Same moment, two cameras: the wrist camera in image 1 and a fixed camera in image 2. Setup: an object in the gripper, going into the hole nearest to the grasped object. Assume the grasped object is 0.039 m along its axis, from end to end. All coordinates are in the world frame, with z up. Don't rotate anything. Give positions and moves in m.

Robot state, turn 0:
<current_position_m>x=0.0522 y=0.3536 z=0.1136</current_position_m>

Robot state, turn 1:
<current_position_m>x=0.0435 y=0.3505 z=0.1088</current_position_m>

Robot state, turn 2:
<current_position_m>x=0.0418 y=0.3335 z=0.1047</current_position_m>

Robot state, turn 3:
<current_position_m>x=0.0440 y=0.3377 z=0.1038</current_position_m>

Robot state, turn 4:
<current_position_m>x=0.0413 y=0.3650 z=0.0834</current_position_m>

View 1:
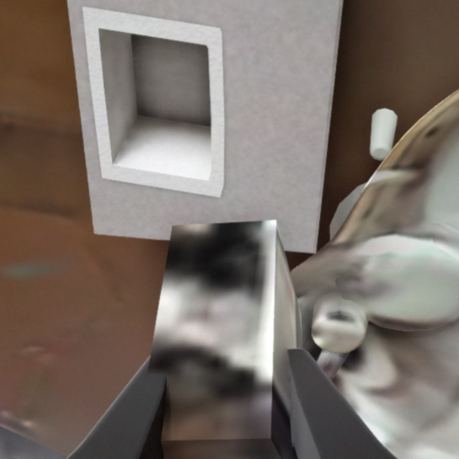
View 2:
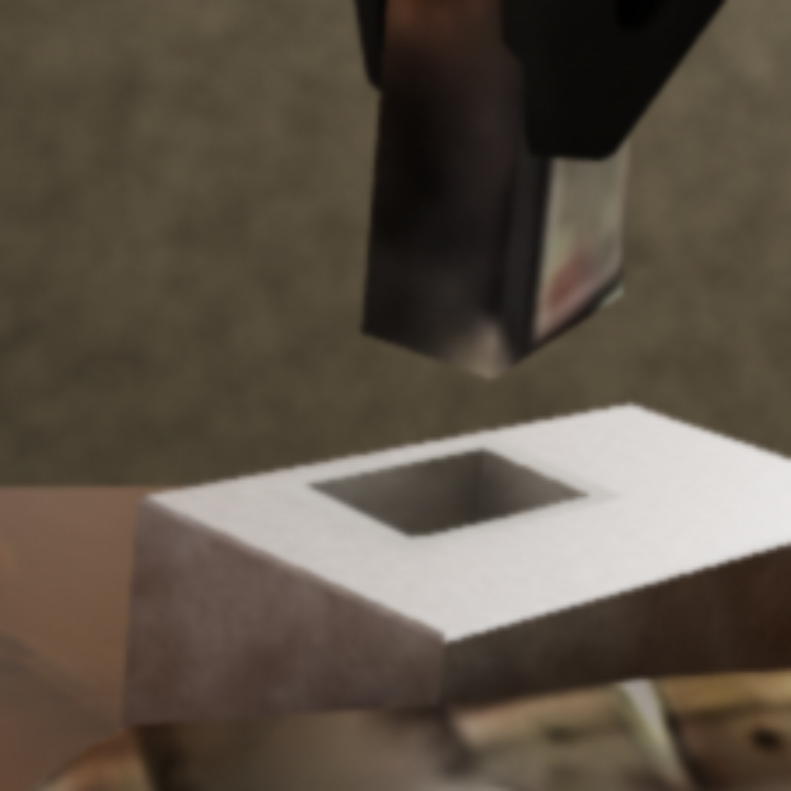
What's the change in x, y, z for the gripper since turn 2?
x=-0.0005 y=0.0315 z=-0.0213
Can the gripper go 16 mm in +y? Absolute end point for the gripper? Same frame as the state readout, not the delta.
x=0.0413 y=0.3810 z=0.0834
